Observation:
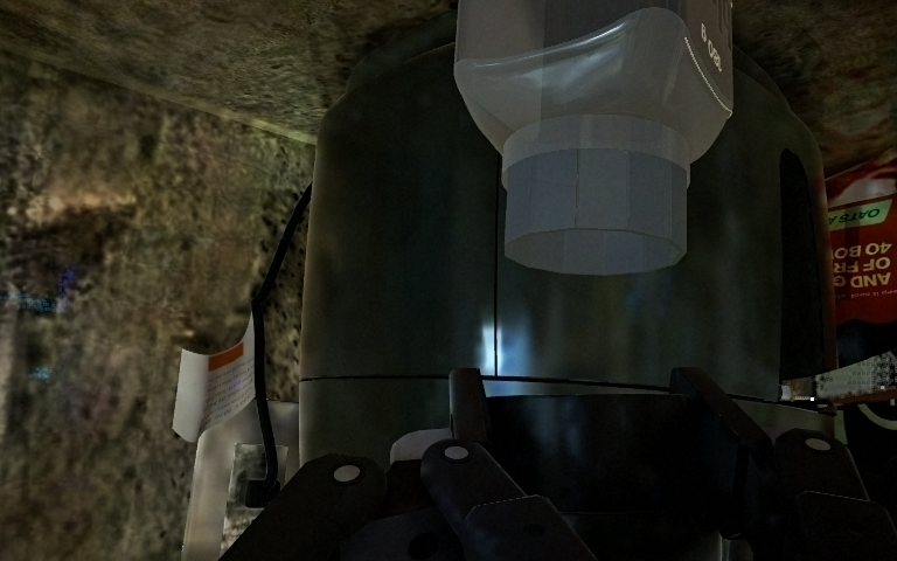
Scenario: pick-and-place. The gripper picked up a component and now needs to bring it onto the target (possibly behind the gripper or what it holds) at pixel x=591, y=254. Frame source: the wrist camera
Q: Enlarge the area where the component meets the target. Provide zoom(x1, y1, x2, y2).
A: zoom(310, 21, 850, 561)
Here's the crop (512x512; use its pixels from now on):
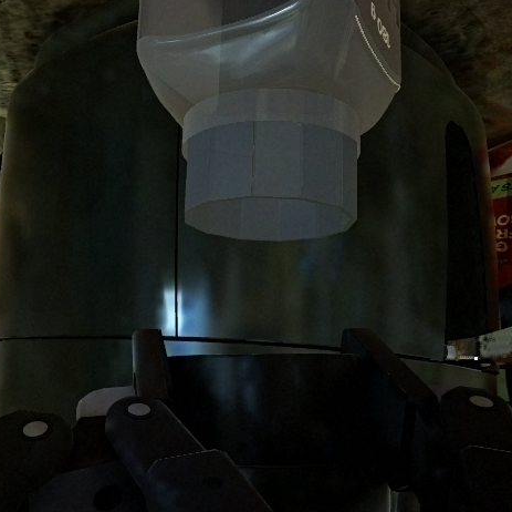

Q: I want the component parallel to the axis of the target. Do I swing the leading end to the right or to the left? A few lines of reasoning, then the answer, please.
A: Leading end at (257, 355)
30 mm back along its center line: (264, 489)
If it were straight, that would be at (253, 488)
The difference has a component of 11.4 px to the right
At about 4.48 px/mm, that's 11.4 / 4.48 = 2.5 mm
Its back end leans asin(2.5 / 30) = 5° that way, so its leading end points to the left
Answer: Right

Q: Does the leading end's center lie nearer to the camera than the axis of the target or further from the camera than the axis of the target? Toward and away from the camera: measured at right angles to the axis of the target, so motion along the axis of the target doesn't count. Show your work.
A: Leading end at (257, 355), target at (267, 221)
Gap along the axis ≈ 32.0 mm
Pushed straight on, it lands at (261, 225)
Its miss has a component of 4.5 px further from the camera
Scale that way ≈ 1.06 px/mm
Offset = 4.5 / 1.06 = 4.2 mm
Answer: Further
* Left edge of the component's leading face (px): (160, 358)
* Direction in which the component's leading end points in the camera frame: [-0.02, -0.98, 0.21]
